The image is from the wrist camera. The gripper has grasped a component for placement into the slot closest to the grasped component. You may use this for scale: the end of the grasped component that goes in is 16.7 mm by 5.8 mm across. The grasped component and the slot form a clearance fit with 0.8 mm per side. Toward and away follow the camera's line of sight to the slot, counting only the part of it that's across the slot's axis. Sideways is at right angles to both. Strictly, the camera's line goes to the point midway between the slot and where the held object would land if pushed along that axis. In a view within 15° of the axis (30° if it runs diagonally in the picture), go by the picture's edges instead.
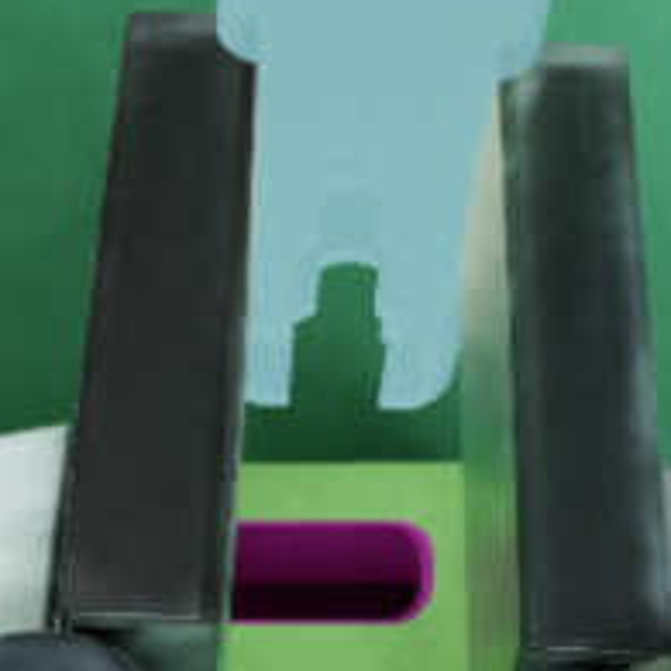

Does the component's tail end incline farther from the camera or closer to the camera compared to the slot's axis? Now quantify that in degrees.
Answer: 6° closer
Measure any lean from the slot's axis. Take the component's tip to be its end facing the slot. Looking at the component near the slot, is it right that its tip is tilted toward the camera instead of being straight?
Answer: No
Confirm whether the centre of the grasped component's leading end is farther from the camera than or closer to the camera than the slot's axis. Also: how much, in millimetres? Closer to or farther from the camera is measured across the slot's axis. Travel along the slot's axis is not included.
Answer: 6 mm farther
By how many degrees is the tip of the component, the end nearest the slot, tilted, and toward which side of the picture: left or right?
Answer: 9° to the left
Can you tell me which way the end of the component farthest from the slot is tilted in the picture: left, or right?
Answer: Right
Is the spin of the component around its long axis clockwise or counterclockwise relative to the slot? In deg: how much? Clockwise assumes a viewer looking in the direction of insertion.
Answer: 1° counterclockwise
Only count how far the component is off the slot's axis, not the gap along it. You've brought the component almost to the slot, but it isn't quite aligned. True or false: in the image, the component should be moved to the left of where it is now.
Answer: True
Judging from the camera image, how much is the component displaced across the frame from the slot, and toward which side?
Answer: 8 mm toward the right
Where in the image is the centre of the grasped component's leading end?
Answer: [334, 368]
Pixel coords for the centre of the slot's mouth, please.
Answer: [301, 572]
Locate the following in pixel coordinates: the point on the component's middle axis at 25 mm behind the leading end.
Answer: [352, 231]
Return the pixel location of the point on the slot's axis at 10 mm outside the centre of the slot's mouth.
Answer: [281, 530]
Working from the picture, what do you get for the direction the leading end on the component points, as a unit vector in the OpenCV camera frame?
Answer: [-0.08, 0.47, 0.88]
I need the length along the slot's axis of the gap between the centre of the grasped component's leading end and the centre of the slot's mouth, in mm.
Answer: 20
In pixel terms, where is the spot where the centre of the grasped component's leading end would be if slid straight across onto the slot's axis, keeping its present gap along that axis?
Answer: [259, 487]
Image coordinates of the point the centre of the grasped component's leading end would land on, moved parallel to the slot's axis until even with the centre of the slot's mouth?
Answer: [369, 460]
